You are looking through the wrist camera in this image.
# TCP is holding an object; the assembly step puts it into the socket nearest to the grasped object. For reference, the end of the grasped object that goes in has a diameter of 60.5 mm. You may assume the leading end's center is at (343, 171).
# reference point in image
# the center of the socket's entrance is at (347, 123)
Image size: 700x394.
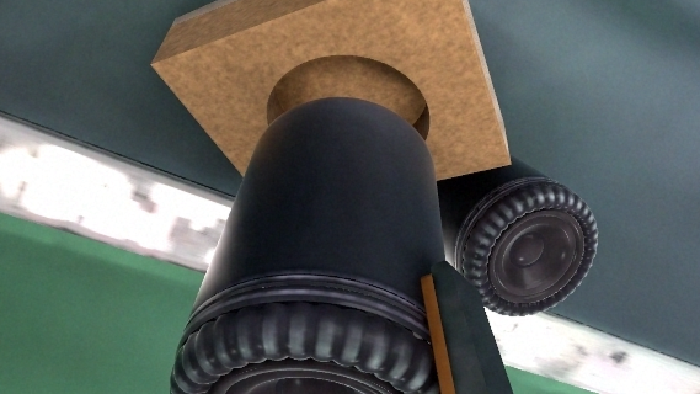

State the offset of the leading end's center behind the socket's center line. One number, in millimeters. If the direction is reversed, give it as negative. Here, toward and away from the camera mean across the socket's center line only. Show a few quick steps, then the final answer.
Leading end at (343, 171), socket at (347, 123)
Gap along the axis ≈ 28.7 mm
Pushed straight in, it lands at (349, 114)
Its miss has a component of 8.9 px toward the viewer
Scale that way ≈ 1.99 px/mm
Offset = 8.9 / 1.99 = 4.5 mm
Answer: -4.5

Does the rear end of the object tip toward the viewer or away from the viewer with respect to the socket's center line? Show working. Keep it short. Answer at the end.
If it were straight, the object would be seen about 48° from end-on
It's seen about 37° from end-on
Its rear end leans 48 - 37 = 11° toward the viewer, so its leading end points away from the viewer
Answer: Toward
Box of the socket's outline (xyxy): [266, 55, 429, 177]
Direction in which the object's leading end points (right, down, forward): [0.08, -0.60, 0.80]
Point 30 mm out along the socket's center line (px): (340, 182)
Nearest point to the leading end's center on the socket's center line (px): (341, 180)
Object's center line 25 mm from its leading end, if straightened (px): (336, 231)
